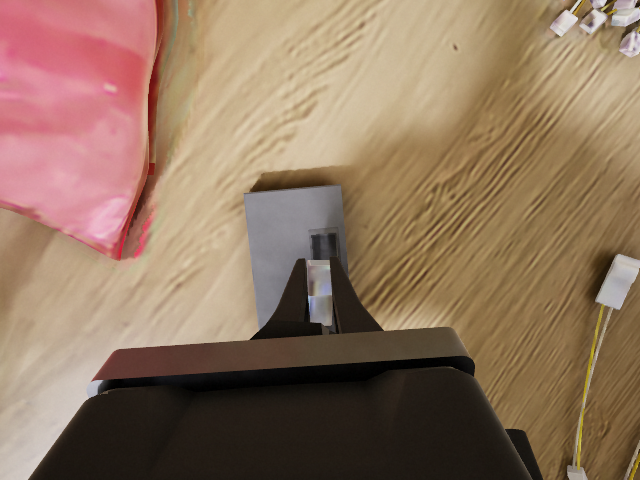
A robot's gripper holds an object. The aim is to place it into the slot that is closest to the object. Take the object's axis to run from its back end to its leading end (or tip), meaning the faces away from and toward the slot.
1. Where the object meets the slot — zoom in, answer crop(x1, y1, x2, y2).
crop(220, 190, 400, 370)
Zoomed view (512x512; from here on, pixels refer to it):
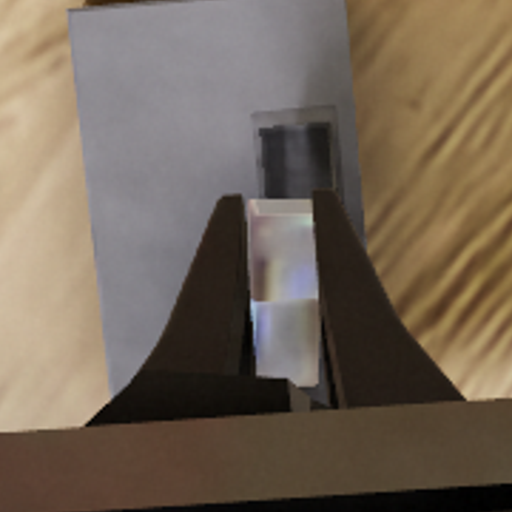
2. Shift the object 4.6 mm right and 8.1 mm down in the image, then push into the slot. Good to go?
Not yet. That move goes the wrong way. Swing the object's back end 3° left and 10° up in the image, pivoting on its leading end. Twist it 6° counterclockwise, as seen from its back end. Shift the object 4.6 mm right and 8.1 mm up in the image. Then slide it straight in.
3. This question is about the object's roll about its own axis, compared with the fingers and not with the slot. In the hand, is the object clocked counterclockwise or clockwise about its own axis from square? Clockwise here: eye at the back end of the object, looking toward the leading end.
clockwise
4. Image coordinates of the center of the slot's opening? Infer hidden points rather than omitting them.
x=303, y=209
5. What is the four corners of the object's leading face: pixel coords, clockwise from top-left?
x=247, y=198, x=318, y=198, x=311, y=364, x=243, y=366
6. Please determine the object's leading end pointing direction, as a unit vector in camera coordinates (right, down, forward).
[-0.12, -0.27, 0.96]
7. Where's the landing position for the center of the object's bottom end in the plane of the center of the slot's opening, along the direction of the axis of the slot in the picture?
x=273, y=260
